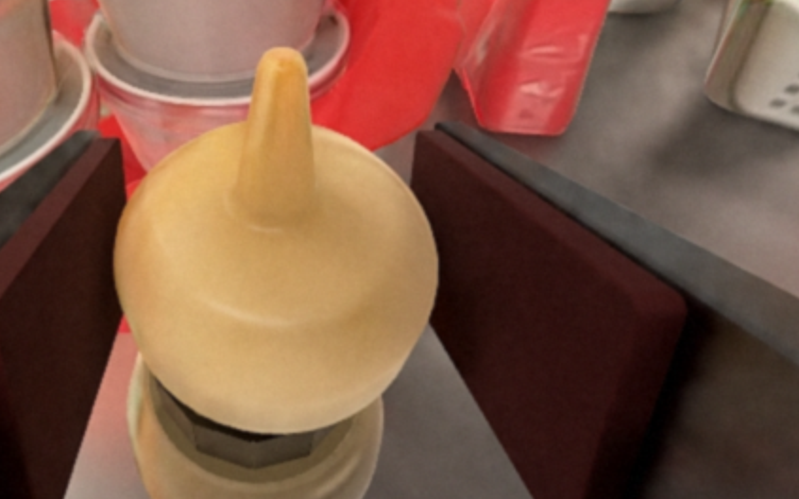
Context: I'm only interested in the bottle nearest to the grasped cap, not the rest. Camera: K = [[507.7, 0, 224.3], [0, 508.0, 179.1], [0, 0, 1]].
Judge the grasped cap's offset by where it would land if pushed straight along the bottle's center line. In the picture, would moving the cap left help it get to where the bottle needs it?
Yes
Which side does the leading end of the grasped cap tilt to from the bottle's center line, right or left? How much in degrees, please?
0°
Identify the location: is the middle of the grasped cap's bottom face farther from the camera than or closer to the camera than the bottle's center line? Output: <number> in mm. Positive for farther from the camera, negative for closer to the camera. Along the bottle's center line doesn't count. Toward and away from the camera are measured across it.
-0.4
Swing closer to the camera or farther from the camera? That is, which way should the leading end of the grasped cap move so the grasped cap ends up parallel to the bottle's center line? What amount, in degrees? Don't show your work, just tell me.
Closer, 4°
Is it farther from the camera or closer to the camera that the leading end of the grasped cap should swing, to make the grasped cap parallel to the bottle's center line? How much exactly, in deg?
Closer, 4°
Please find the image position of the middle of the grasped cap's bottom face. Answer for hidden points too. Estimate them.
[269, 284]
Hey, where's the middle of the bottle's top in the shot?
[253, 327]
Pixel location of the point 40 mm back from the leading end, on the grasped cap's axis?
[282, 65]
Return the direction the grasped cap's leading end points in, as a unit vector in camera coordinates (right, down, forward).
[0.04, 0.65, 0.75]
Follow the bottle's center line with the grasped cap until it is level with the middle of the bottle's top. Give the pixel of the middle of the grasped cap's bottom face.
[267, 330]
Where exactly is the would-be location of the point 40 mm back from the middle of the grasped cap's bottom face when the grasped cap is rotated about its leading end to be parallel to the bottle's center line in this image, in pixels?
[279, 48]
